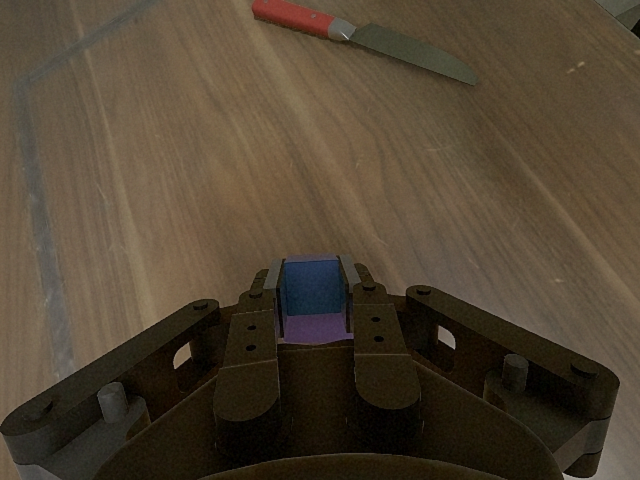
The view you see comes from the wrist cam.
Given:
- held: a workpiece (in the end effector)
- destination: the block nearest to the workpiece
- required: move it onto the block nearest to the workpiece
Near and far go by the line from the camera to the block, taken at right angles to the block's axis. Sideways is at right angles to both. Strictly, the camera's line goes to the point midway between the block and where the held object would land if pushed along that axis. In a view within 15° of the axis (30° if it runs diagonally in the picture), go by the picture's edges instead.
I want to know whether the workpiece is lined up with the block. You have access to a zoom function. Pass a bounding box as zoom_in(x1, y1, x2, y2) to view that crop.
zoom_in(230, 180, 440, 390)
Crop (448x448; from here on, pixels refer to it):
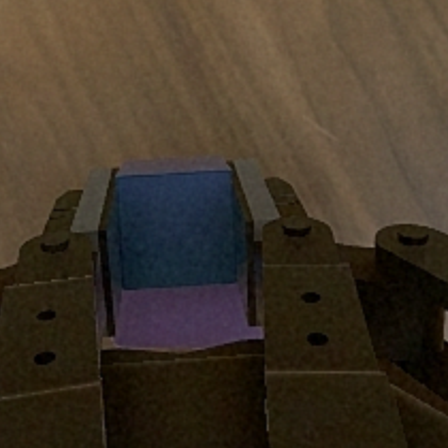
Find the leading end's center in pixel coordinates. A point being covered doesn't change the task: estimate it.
(175, 207)
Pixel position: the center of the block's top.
(187, 264)
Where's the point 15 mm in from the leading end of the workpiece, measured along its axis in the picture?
(176, 220)
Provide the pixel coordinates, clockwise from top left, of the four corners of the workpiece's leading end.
(122, 160), (222, 154), (227, 252), (128, 259)
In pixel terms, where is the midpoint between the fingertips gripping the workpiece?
(175, 213)
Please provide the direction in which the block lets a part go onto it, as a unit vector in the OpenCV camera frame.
[0.24, 0.26, 0.94]
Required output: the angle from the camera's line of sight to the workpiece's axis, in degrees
12
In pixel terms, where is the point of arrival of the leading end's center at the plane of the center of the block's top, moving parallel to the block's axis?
(185, 212)
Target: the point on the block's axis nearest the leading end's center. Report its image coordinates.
(177, 261)
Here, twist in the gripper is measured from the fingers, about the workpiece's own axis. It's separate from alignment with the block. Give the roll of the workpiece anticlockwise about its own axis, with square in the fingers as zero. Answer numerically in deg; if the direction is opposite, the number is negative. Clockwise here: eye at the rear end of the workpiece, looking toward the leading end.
0
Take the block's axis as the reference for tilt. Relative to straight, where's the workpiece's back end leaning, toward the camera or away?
It's leaning toward the camera.
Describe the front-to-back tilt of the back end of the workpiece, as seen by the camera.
Leaning toward the camera
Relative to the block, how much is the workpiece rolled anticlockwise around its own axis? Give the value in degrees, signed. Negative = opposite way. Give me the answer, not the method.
+1
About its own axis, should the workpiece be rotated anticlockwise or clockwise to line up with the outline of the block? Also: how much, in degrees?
1° clockwise
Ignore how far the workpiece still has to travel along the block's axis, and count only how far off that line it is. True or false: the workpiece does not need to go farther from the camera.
True
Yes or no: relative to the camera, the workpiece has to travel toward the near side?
Yes
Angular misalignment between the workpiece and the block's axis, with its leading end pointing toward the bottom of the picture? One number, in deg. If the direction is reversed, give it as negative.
-12
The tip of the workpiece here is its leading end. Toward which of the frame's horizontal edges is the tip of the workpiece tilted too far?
Toward the top edge
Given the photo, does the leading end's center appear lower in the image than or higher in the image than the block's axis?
higher
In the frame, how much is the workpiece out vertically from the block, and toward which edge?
12.0 mm, toward the top edge
